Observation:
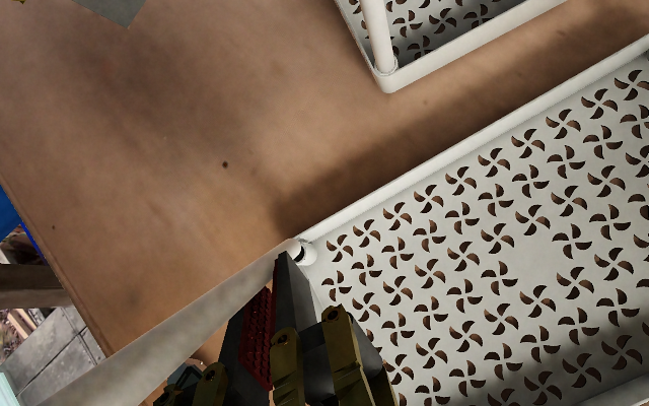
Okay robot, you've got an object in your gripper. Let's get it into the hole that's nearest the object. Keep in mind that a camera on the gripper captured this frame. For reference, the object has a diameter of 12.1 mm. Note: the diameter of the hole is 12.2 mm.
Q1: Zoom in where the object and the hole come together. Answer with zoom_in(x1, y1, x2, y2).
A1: zoom_in(260, 180, 370, 290)
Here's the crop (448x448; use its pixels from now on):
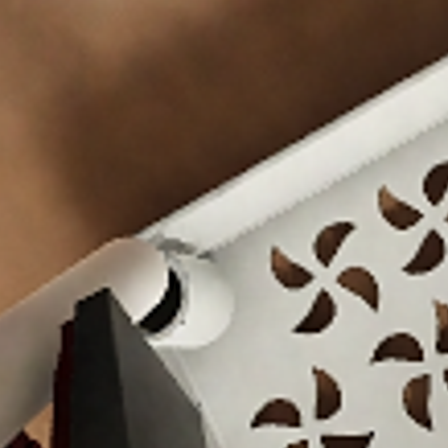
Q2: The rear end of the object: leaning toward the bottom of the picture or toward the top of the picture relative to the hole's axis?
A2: down
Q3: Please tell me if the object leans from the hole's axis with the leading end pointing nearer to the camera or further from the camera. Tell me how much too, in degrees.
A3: 9 degrees further
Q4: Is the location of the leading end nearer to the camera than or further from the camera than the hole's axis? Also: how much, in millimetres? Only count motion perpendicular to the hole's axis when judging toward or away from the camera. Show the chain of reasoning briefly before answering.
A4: Leading end at (130, 274), hole at (145, 296)
Gap along the axis ≈ 13.6 mm
Pushed straight in, it lands at (159, 279)
Its miss has a component of 11.2 px nearer to the camera
Scale that way ≈ 5.72 px/mm
Offset = 11.2 / 5.72 = 2.0 mm
Final answer: 2.0 mm nearer
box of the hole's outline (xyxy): [110, 258, 180, 333]
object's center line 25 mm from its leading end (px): (92, 304)
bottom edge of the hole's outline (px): (139, 333)
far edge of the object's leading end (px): (92, 270)
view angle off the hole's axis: 20 degrees
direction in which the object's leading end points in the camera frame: [0.13, -0.06, 0.99]
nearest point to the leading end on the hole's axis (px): (116, 292)
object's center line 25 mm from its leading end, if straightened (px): (70, 265)
